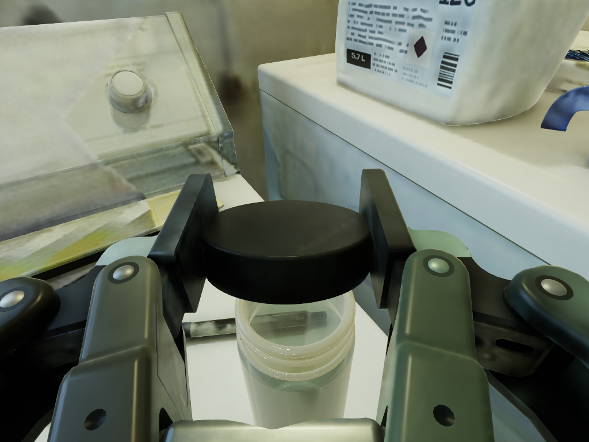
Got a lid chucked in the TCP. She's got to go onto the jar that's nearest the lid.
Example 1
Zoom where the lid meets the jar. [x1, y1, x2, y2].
[110, 70, 430, 390]
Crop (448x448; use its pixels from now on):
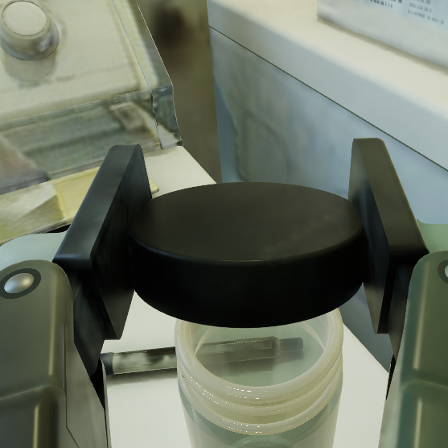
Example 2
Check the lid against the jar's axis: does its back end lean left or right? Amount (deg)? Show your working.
Bottom at (247, 266)
10 mm back along its center line: (246, 225)
If it were straight, that would be at (245, 232)
The difference has a component of 1.3 px right
At about 4.61 px/mm, that's 1.3 / 4.61 = 0.3 mm
Its back end leans asin(0.3 / 10) = 2° that way, so its bottom points left
=> 2 deg right
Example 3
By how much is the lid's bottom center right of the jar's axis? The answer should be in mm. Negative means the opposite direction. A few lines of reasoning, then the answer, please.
Bottom at (247, 266), jar at (258, 320)
Gap along the axis ≈ 22.1 mm
Pushed straight on, it lands at (251, 328)
Its miss has a component of 7.8 px left
Scale that way ≈ 3.88 px/mm
Offset = 7.8 / 3.88 = 2.0 mm
=> -2.0
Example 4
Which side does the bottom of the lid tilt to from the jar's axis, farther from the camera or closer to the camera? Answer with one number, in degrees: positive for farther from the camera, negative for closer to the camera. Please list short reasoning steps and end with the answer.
If it were straight, the lid would be seen about 46° from end-on
It's seen about 64° from end-on
Its back end leans 64 - 46 = 18° farther from the camera, so its bottom points closer to the camera
=> -18
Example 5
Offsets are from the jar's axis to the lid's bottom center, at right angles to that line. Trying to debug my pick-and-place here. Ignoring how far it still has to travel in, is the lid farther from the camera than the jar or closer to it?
Closer
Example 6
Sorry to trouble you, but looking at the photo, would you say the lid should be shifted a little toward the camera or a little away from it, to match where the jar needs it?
away
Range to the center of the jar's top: 12.5 cm
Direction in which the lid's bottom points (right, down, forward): [0.01, 0.94, 0.33]
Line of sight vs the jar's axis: 39 deg
